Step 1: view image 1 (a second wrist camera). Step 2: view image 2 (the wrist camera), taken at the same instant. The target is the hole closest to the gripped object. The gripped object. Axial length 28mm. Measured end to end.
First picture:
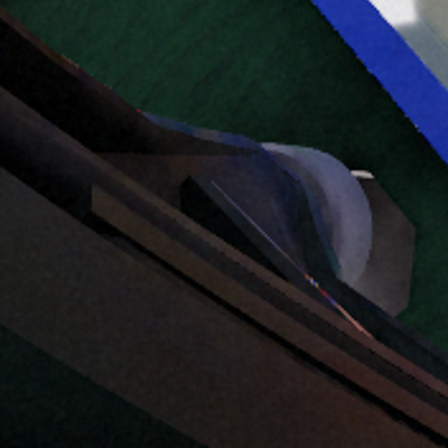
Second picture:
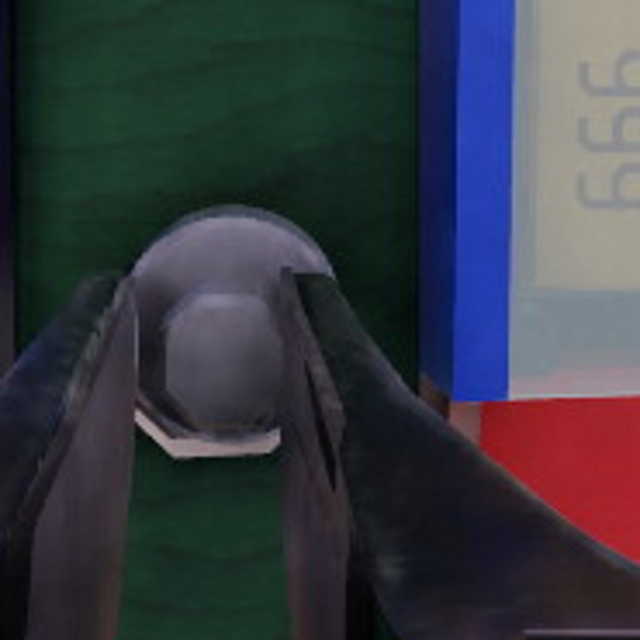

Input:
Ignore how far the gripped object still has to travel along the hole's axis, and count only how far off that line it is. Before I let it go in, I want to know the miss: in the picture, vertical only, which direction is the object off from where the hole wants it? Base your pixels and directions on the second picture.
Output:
Up
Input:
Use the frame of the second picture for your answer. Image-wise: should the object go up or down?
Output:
Down
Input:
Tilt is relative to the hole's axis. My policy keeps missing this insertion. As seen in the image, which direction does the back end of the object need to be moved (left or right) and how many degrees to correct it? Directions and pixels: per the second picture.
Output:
Right, 8 degrees
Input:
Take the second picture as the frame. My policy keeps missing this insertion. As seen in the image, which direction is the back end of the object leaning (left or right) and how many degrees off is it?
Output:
Left, 8 degrees
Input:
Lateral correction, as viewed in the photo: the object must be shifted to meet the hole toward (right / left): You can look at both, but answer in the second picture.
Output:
Left
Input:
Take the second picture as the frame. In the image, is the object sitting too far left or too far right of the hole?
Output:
Right
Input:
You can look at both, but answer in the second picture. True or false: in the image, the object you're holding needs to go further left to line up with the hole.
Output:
True
